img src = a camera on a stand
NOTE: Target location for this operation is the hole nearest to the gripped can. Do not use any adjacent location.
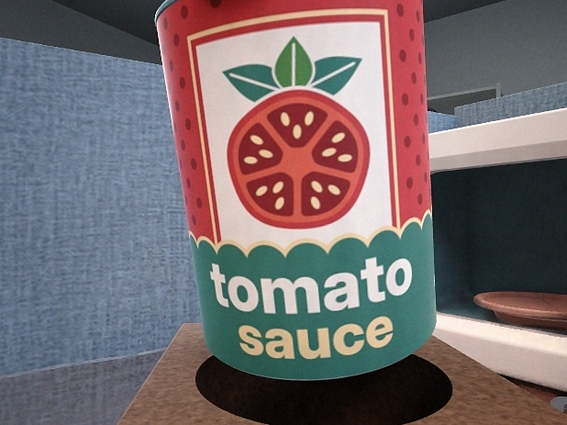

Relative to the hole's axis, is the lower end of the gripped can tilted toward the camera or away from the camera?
away
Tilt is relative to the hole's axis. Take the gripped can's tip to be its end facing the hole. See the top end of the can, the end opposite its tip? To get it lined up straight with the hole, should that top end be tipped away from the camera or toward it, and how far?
Away from the camera, 13 degrees.
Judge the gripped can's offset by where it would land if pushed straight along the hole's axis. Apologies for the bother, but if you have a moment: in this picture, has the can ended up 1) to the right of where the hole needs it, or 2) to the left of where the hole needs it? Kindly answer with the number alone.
2
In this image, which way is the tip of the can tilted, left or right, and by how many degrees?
Right, 5 degrees
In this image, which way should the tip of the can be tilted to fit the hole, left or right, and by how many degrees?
Left, 5 degrees
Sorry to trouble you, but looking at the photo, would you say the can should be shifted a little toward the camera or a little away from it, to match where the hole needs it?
toward
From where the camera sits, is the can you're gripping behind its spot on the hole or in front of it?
Behind
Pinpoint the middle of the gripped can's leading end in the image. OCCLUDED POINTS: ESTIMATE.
(316,315)
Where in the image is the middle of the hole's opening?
(319,370)
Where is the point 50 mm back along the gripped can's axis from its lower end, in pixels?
(299,139)
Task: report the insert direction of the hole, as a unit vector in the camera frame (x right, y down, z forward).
[-0.01, 1.00, -0.05]
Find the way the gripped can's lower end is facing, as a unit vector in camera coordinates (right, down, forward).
[0.11, 0.98, 0.16]
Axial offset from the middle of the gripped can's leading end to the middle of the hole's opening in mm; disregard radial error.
12.8 mm
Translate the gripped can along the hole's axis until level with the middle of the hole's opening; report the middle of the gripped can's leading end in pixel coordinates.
(316,361)
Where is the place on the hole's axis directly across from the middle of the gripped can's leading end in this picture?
(319,321)
